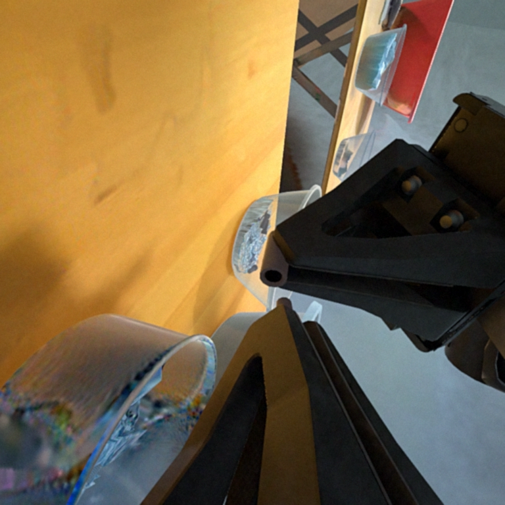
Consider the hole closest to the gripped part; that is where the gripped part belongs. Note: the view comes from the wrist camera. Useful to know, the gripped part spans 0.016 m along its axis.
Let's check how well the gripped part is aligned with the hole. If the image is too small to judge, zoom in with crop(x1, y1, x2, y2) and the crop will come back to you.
crop(240, 250, 340, 350)
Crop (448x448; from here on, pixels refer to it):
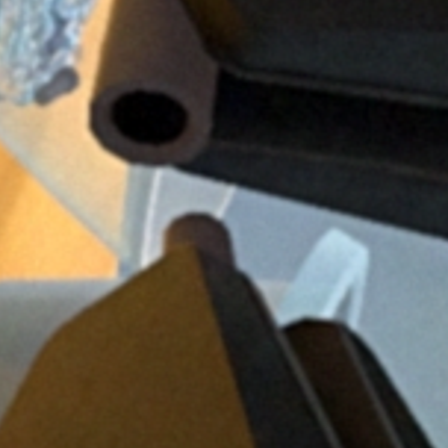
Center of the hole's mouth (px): (148, 124)
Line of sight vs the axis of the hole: 43 degrees
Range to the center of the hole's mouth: 11.0 cm
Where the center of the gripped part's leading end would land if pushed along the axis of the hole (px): (207, 164)
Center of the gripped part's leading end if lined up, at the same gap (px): (134, 198)
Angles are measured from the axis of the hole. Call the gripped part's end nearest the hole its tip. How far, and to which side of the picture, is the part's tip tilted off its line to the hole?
7° to the left
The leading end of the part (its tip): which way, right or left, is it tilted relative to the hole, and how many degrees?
Left, 7°
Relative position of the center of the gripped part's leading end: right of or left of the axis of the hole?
Right
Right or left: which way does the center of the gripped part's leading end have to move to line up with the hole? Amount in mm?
Left, 4.5 mm
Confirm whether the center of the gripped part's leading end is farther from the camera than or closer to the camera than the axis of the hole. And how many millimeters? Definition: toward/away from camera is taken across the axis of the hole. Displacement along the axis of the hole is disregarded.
Farther, 2.8 mm
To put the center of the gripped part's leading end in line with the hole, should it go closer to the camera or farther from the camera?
Closer
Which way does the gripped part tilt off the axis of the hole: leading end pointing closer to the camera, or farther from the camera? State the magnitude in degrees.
Farther, 11 degrees
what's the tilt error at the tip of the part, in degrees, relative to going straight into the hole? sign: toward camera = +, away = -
-11°
